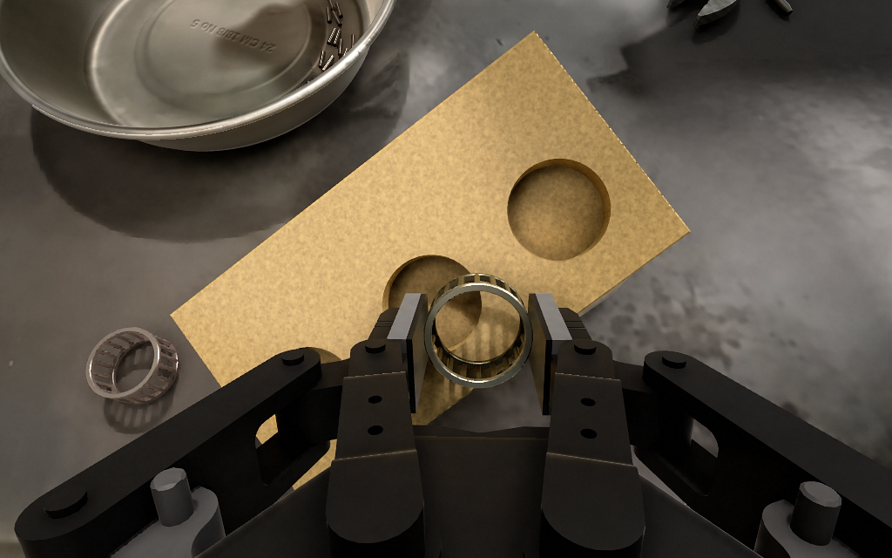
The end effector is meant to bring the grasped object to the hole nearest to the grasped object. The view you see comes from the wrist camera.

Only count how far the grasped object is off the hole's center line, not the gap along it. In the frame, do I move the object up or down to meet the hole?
up
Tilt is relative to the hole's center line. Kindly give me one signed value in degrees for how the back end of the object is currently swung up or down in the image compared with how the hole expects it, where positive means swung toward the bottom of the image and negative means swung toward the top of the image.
+10.8°
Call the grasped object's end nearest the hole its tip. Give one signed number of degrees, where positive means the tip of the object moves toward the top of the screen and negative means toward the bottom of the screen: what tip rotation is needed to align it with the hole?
-10.8
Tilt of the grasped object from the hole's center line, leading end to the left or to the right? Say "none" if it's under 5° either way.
none
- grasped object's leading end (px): [477, 320]
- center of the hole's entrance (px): [431, 304]
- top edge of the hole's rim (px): [431, 254]
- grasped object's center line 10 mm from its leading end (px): [477, 329]
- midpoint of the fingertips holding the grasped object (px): [478, 328]
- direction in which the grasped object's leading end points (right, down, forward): [0.06, -0.19, 0.98]
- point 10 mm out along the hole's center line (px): [428, 306]
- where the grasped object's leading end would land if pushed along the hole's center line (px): [477, 319]
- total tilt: 10.9°
